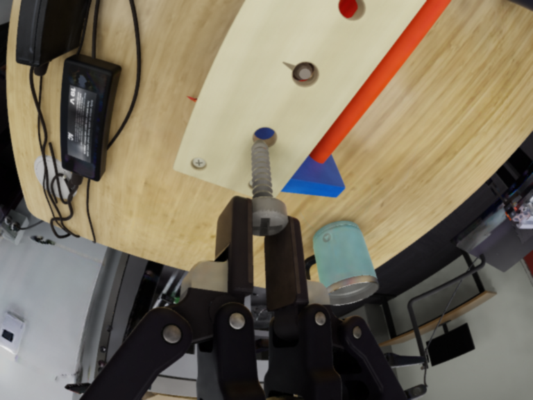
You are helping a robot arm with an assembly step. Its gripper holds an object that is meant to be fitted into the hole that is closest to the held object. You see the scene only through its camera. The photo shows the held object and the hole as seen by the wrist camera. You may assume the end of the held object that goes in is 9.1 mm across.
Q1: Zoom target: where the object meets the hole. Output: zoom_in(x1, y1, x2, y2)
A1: zoom_in(200, 100, 300, 200)
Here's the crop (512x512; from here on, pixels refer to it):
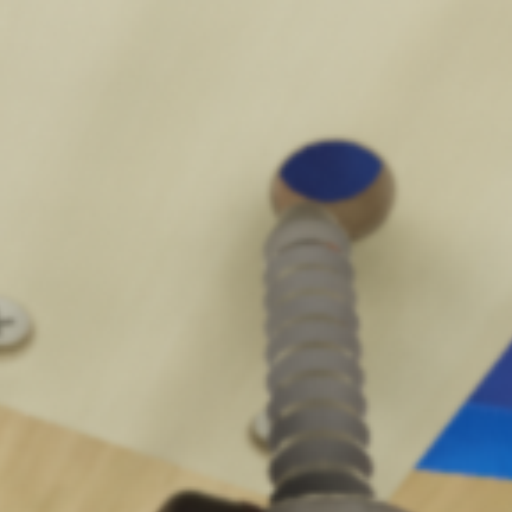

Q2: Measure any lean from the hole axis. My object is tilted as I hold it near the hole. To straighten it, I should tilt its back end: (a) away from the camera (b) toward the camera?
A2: b

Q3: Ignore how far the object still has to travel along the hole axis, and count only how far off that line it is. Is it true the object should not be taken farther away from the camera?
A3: Yes

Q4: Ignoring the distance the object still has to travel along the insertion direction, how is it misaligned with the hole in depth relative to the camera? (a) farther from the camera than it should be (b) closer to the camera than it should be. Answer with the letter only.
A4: a

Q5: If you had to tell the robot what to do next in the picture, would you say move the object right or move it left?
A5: I'd say move it right.

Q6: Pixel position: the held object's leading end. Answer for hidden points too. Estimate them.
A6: (305, 222)

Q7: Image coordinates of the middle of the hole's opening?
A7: (333, 194)

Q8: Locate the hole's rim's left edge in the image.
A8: (274, 198)

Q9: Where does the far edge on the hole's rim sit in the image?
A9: (336, 242)

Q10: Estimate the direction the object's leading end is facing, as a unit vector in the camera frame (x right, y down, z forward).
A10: [-0.06, -0.82, 0.57]

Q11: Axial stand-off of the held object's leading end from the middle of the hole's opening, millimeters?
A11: 2.8 mm

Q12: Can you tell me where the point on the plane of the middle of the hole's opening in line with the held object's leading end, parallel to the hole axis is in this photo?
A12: (304, 208)
